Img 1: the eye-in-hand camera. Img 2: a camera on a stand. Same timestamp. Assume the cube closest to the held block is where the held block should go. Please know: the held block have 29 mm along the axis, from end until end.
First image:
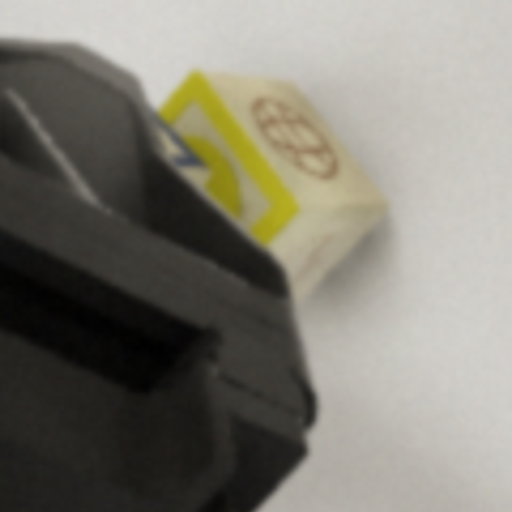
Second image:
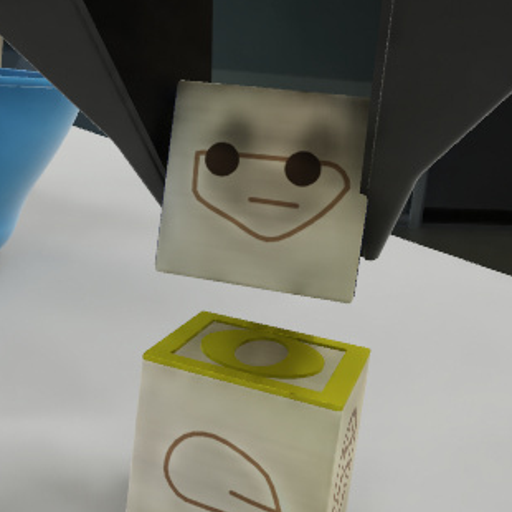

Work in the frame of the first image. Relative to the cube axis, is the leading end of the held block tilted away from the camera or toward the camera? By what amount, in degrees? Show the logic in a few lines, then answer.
If it were straight, the held block would be seen about 40° from end-on
It's seen about 43° from end-on
Its back end leans 43 - 40 = 3° away from the camera, so its leading end points toward the camera
Answer: 3° toward
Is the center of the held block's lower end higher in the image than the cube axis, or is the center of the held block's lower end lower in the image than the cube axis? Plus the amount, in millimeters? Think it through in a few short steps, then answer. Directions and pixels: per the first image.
Leading end at (112, 186), cube at (187, 198)
Gap along the axis ≈ 10.9 mm
Pushed straight on, it lands at (156, 186)
Its miss has a component of 12.3 px up in the image
Scale that way ≈ 6.41 px/mm
Offset = 12.3 / 6.41 = 1.9 mm
Answer: 1.9 mm higher
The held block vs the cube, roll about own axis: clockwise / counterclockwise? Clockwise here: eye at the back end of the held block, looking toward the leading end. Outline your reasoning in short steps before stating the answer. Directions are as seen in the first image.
Across its leading end, its midline runs from (67, 259) to (159, 110)
Matched to the cube, that would run from (59, 248) to (167, 121)
So it's rolled about 10° counterclockwise
Answer: counterclockwise
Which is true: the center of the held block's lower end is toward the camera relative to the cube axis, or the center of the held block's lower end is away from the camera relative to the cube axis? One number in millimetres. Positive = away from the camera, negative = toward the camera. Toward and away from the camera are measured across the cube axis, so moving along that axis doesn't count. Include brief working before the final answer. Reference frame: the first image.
The first image: leading end at (112, 186), cube at (187, 198)
The second image: leading end at (256, 272), cube at (261, 350)
Let g be the gap along the axis, d the offset away from the first image's camera, and s the offset downward in the first image
s ≈ -1.9 mm
In the first image it looks 11.6 mm out along the axis: 0.6 g + 0.8 d + 0.01 s = 11.6
In the second image it looks 12.3 mm out along the axis: 0.95 g + 0.25 d - 0.19 s = 12.3
Solving: g = 10.9 mm, d = 6.4 mm
Answer: 6.4
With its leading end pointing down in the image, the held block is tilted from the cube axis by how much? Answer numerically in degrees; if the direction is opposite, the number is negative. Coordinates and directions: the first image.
3
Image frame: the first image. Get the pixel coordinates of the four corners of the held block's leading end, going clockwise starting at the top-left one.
(107, 55), (215, 171), (117, 325), (20, 199)
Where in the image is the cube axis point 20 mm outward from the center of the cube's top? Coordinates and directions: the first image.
(105, 199)
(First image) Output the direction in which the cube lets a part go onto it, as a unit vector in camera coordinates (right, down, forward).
[0.61, 0.16, 0.77]
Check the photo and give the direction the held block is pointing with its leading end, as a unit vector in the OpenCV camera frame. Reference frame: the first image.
[0.65, 0.19, 0.74]
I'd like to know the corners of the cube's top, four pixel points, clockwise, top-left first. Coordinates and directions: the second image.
(140, 353), (201, 309), (372, 348), (343, 406)
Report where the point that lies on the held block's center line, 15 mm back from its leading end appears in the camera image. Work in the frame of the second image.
(269, 182)
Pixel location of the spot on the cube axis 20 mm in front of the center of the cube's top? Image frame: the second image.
(277, 226)
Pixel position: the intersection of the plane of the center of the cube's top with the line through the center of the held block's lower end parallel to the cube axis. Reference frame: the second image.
(248, 336)
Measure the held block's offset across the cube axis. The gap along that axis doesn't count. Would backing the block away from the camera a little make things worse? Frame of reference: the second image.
Yes
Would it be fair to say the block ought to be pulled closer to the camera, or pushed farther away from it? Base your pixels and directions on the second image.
pulled
